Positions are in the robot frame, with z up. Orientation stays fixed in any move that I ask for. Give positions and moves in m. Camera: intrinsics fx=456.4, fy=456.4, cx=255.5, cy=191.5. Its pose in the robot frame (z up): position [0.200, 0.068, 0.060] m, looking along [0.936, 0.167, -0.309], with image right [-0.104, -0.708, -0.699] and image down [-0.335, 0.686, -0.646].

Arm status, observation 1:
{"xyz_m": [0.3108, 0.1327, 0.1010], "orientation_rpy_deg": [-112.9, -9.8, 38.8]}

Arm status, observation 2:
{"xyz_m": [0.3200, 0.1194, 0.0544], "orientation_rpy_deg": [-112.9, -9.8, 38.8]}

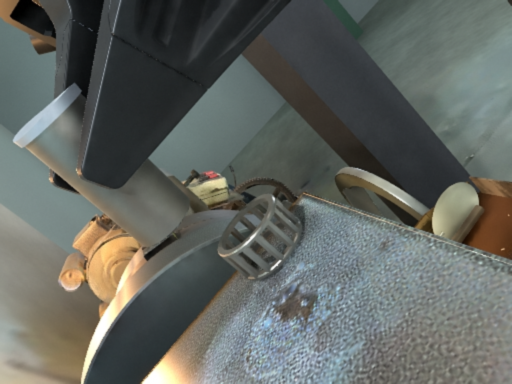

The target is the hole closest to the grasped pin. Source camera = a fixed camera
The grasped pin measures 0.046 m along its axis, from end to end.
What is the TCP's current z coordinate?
0.0544 m
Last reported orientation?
[-112.9, -9.8, 38.8]
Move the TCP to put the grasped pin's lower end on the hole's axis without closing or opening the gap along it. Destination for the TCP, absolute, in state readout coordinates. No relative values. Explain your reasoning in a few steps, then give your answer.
Now at [0.3200, 0.1194, 0.0544]
Move by [-0.0003, -0.0158, 0.0000]
x: 0.3200 - 0.0003 = 0.3197
y: 0.1194 - 0.0158 = 0.1036
z: 0.0544 + 0.0000 = 0.0544
Final answer: [0.3197, 0.1036, 0.0544]
